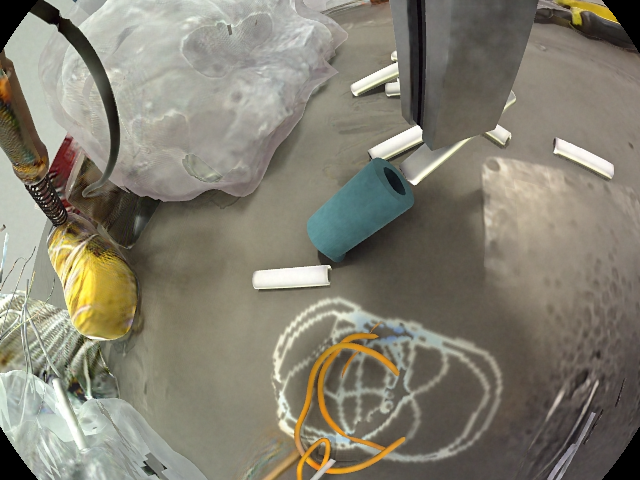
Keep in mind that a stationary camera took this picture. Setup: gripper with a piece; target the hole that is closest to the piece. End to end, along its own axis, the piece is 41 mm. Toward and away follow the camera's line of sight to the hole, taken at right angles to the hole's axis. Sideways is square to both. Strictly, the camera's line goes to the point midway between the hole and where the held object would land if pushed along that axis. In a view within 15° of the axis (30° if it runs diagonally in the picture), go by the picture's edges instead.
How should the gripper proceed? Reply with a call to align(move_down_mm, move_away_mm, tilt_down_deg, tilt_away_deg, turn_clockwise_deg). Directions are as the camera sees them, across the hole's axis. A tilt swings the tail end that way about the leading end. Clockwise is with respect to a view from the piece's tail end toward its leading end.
align(-0.9, -1.2, 1, -8, 0)
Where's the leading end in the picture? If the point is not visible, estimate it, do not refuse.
[406, 175]
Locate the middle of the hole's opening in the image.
[394, 180]
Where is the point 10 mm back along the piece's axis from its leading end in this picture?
[431, 154]
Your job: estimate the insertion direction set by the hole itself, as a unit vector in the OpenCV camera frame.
[-0.58, 0.47, 0.67]
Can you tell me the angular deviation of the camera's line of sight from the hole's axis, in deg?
69.4°
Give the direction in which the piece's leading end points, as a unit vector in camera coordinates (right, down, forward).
[-0.63, 0.53, 0.56]
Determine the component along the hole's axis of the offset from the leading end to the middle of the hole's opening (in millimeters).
3.5 mm
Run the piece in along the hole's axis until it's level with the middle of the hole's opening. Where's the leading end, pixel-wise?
[397, 182]
